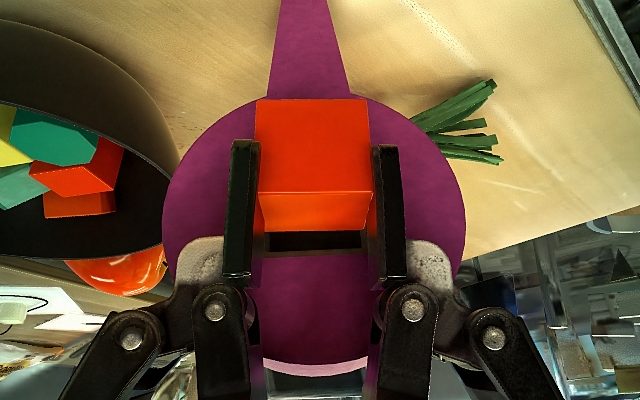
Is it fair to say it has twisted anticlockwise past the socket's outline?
No
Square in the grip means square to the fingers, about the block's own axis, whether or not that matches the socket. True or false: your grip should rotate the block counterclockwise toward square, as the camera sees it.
False
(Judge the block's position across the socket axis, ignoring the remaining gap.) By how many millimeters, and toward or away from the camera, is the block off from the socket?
2 mm away from the camera.
